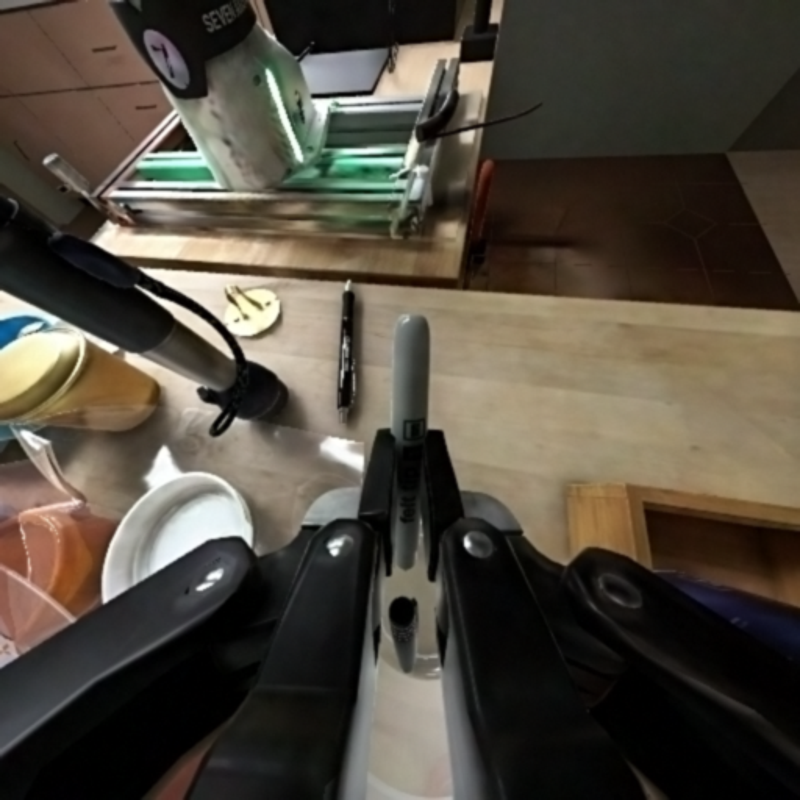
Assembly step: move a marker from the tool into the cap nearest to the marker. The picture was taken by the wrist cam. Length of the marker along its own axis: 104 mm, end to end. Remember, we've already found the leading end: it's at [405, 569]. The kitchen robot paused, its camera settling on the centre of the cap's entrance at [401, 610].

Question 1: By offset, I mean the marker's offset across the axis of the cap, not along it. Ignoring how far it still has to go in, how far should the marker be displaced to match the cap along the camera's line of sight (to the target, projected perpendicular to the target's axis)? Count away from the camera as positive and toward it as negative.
-2 mm
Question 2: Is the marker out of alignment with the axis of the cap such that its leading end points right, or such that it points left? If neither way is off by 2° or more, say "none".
left
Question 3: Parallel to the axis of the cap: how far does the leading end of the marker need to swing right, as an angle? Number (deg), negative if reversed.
4
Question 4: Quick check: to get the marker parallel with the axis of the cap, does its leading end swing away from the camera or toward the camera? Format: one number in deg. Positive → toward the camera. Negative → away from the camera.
0
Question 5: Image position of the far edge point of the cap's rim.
[400, 597]
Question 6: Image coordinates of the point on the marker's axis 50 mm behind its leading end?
[407, 476]
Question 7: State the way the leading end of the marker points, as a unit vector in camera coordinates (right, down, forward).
[-0.01, 0.92, 0.38]
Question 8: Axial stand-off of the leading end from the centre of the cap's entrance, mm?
27 mm
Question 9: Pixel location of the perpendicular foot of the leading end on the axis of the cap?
[397, 574]
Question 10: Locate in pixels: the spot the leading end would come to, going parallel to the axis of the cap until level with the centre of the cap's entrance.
[408, 605]
